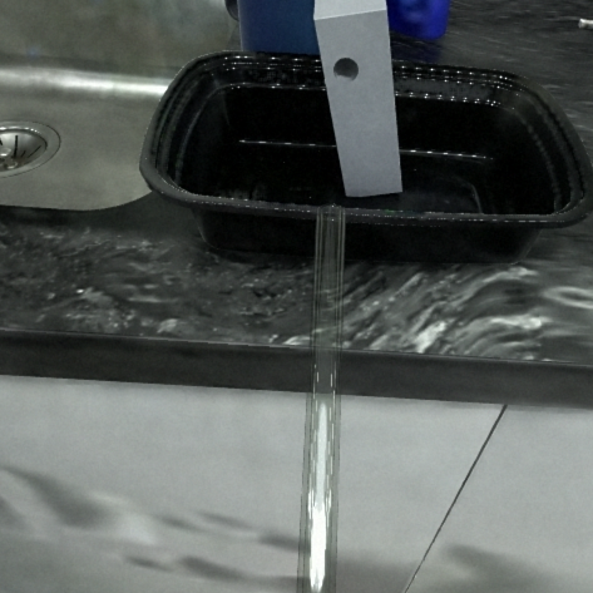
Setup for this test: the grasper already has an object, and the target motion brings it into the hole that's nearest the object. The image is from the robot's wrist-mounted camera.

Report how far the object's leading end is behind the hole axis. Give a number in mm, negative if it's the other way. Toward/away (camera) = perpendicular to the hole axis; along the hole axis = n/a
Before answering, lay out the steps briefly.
Leading end at [331, 211], hole at [345, 70]
Gap along the axis ≈ 113.1 mm
Pushed straight in, it lands at [332, 65]
Its miss has a component of 4.9 px toward the viewer
Scale that way ≈ 1.99 px/mm
Offset = 4.9 / 1.99 = 2.5 mm
Answer: -2.5
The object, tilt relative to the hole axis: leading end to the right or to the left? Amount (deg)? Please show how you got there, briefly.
Leading end at [331, 211]
50 mm back along its center line: [325, 348]
If it were straight, that would be at [330, 321]
The difference has a component of 5.6 px to the left
At about 3.33 px/mm, that's 5.6 / 3.33 = 1.7 mm
Its tail end leans asin(1.7 / 50) = 2° that way, so its leading end points to the right
Answer: Right, 2°
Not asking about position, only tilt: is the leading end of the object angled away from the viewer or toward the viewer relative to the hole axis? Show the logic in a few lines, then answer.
Leading end at [331, 211]
50 mm back along its center line: [325, 348]
If it were straight, that would be at [330, 321]
The difference has a component of 34.4 px away from the viewer
At about 2.05 px/mm, that's 34.4 / 2.05 = 16.8 mm
Its tail end leans asin(16.8 / 50) = 20° that way, so its leading end points toward the viewer
Answer: Toward
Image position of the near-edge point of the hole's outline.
[345, 57]
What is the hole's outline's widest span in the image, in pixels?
25 px
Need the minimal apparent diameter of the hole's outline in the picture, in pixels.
25 px
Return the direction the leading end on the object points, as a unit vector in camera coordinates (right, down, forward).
[0.01, -0.92, 0.39]
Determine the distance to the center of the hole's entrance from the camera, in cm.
28.7 cm
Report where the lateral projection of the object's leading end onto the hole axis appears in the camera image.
[349, 216]
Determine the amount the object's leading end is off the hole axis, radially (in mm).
6.9 mm
